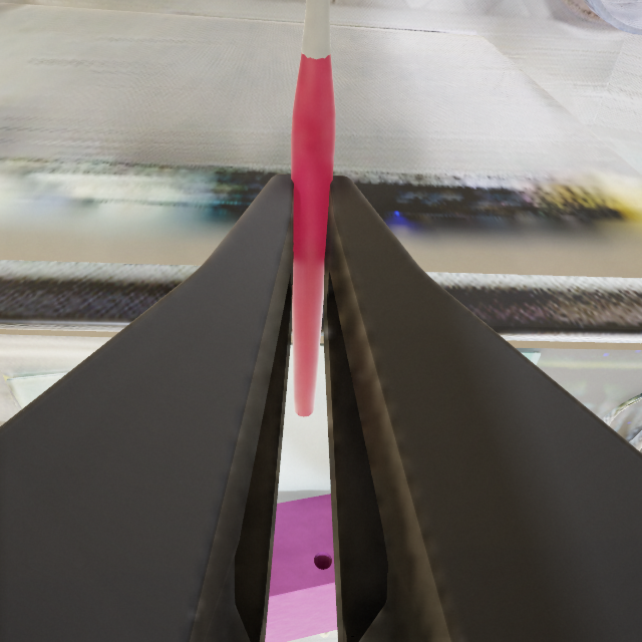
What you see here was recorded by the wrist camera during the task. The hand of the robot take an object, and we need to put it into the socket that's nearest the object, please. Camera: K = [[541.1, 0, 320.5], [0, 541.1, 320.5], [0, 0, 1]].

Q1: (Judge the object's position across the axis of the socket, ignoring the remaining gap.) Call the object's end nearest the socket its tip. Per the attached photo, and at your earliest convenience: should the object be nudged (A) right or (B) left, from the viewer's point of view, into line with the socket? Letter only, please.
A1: A
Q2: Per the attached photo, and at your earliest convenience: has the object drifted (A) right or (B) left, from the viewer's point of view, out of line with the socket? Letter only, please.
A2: B
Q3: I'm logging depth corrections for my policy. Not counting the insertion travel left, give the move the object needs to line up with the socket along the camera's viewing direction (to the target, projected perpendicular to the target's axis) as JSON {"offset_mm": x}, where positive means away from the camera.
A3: {"offset_mm": -1.4}
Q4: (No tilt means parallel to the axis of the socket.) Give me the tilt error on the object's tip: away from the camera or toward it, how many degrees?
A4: Away from the camera, 17°
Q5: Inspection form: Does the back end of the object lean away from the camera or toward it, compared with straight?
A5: The back end leans 17° toward the camera.
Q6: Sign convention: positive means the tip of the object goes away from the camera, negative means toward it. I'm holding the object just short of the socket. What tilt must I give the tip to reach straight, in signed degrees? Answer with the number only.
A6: -17
